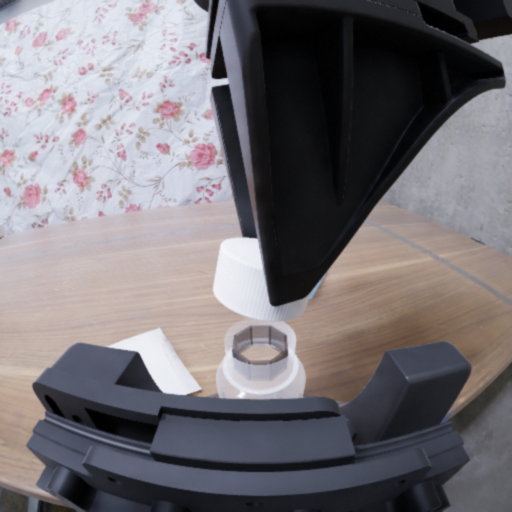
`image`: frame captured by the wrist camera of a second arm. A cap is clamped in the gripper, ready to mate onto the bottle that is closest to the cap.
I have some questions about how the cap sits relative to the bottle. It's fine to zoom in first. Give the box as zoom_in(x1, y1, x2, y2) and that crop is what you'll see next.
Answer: zoom_in(170, 220, 340, 390)
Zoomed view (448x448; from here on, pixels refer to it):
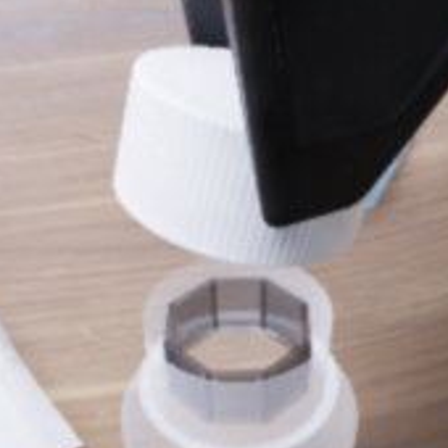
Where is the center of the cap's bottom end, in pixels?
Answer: [237, 198]
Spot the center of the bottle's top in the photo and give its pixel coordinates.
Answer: [237, 322]
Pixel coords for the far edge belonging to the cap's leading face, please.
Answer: [234, 150]
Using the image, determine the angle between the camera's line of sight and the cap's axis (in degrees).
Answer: 64 degrees
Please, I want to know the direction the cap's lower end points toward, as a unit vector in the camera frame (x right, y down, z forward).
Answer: [-0.21, 0.93, 0.30]
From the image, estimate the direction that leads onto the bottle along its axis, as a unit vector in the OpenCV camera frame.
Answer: [0.02, 0.91, 0.41]
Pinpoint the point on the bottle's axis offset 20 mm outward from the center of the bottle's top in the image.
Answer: [236, 227]
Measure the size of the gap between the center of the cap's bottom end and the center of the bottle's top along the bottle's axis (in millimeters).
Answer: 25.4 mm
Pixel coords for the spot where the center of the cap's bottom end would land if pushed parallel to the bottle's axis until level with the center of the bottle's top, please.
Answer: [238, 322]
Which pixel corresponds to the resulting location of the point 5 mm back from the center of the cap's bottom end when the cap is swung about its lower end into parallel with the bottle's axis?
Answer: [236, 169]
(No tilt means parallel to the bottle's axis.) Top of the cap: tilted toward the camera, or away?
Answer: Away
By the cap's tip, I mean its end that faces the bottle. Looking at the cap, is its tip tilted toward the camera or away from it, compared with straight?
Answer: toward
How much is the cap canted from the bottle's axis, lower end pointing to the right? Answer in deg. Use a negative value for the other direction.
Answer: -13
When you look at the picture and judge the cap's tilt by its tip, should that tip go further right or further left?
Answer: The tip should go further right.
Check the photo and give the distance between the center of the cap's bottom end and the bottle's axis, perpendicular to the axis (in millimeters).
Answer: 0.1 mm
